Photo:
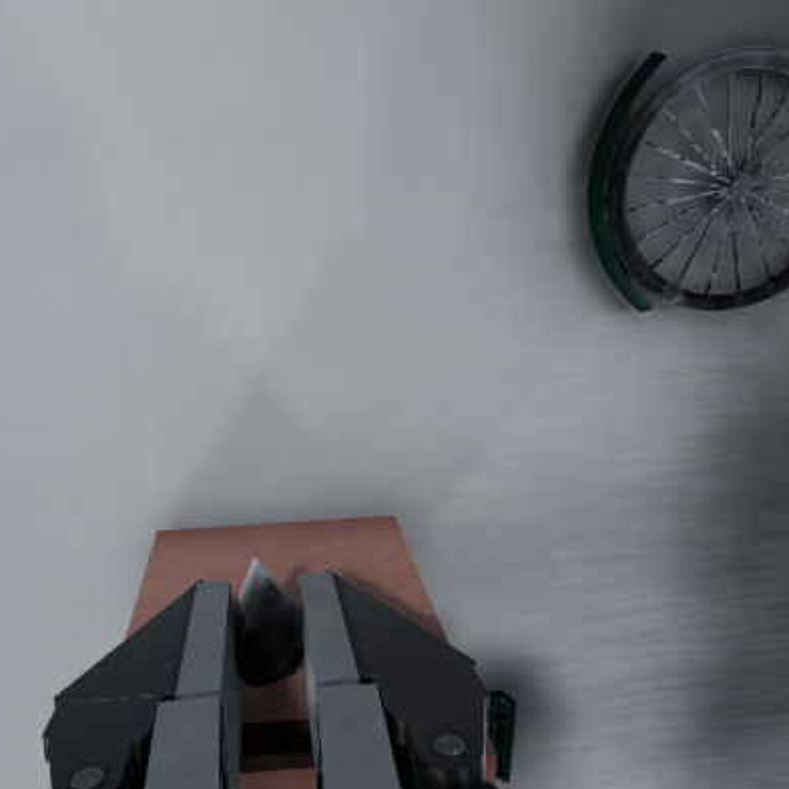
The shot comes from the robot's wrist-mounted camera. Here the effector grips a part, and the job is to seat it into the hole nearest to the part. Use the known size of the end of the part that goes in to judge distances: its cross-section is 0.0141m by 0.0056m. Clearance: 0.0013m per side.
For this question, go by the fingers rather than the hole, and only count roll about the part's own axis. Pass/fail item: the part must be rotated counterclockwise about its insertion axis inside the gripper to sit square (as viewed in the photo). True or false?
False
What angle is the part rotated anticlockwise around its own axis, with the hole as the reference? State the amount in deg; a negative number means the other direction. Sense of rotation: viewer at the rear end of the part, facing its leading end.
18
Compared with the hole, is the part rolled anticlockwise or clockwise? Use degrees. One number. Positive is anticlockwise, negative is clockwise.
18
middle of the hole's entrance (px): (271, 737)
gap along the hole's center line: 7 mm
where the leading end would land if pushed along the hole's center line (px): (270, 702)
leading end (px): (268, 674)
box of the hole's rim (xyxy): [224, 718, 319, 758]
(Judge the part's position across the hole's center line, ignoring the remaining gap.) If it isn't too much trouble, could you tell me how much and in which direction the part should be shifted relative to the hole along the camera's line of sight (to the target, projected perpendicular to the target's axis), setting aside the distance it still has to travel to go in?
9 mm toward the camera
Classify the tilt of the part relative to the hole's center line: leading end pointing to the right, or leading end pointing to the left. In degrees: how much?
1° left
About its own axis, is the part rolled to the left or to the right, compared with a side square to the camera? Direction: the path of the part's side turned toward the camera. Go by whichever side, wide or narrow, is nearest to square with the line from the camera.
right
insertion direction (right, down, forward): [0.05, 0.95, 0.31]
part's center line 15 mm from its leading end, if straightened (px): (264, 605)
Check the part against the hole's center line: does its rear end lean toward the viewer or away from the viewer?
toward
